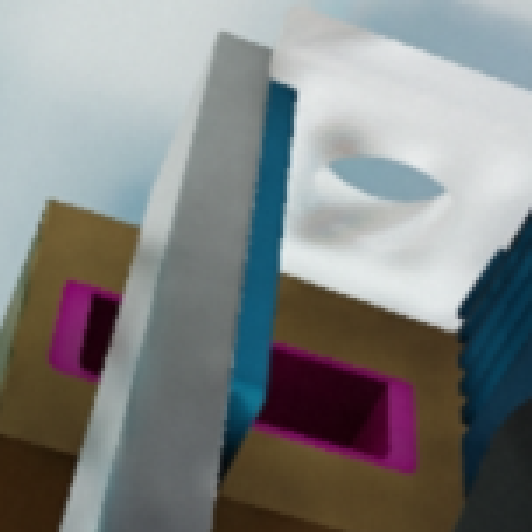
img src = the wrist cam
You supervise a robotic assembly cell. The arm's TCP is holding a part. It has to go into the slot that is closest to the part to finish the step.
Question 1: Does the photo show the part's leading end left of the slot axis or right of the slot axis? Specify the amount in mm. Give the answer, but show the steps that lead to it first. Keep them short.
Leading end at (335,270), slot at (240,376)
Gap along the axis ≈ 18.0 mm
Pushed straight in, it lands at (277,379)
Its miss has a component of 34.4 px right
Scale that way ≈ 8.57 px/mm
Offset = 34.4 / 8.57 = 4.0 mm
Final answer: 4.0 mm right
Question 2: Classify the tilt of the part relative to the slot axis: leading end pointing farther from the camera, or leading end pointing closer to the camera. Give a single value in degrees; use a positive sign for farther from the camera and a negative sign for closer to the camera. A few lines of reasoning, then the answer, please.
If it were straight, the part would be seen about 53° from end-on
It's seen about 47° from end-on
Its rear end leans 53 - 47 = 6° closer to the camera, so its leading end points farther from the camera
Final answer: 6
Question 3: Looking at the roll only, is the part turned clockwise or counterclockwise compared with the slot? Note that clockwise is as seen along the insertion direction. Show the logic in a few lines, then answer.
Across its leading end, its midline runs from (208,226) to (459,314)
Matched to the slot, that would run from (207,231) to (460,308)
So it's rolled about 3° clockwise
Final answer: clockwise
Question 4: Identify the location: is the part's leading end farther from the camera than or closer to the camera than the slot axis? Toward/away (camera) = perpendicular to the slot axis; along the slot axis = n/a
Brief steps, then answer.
Leading end at (335,270), slot at (240,376)
Gap along the axis ≈ 18.0 mm
Pushed straight in, it lands at (277,379)
Its miss has a component of 14.4 px farther from the camera
Scale that way ≈ 5.73 px/mm
Offset = 14.4 / 5.73 = 2.5 mm
Final answer: farther
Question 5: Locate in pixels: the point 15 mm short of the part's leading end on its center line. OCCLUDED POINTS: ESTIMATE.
(387,179)
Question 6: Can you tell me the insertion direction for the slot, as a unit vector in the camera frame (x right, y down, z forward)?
[-0.36, 0.74, 0.57]
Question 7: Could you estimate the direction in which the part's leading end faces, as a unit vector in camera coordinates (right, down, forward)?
[-0.34, 0.67, 0.66]
